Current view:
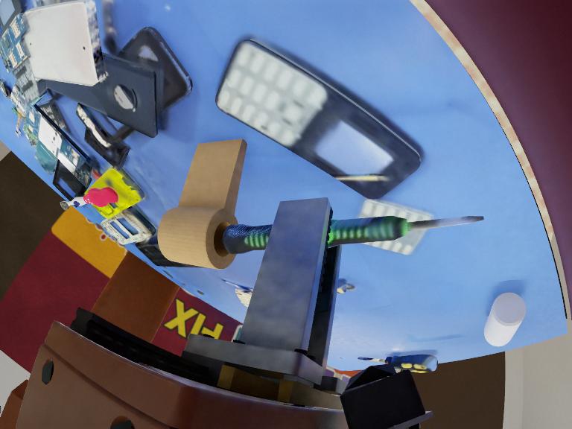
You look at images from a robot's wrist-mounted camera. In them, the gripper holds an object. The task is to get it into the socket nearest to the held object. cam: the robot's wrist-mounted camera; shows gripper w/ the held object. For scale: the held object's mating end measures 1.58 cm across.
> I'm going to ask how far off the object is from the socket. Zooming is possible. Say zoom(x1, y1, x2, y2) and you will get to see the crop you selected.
zoom(190, 180, 290, 280)
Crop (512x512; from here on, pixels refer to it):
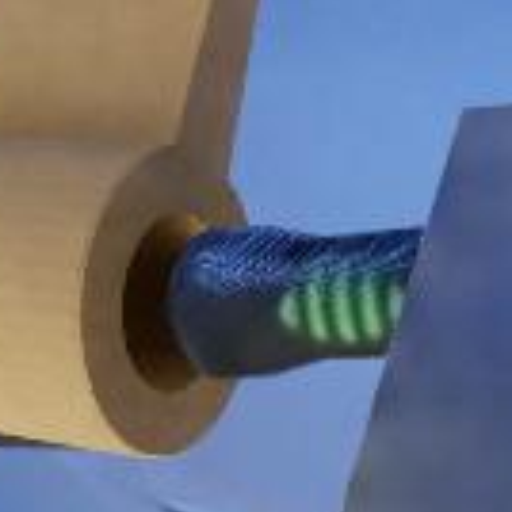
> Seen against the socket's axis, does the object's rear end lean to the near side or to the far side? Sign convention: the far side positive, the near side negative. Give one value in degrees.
0.0
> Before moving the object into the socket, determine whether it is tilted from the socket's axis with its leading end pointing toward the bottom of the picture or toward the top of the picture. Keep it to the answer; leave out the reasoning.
down
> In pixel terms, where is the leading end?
(195, 305)
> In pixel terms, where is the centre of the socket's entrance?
(175, 302)
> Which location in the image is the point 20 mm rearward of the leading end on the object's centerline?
(362, 295)
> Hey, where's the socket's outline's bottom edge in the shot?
(167, 393)
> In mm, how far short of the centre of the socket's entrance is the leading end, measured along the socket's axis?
2.2 mm
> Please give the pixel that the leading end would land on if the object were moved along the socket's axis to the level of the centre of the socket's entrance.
(178, 304)
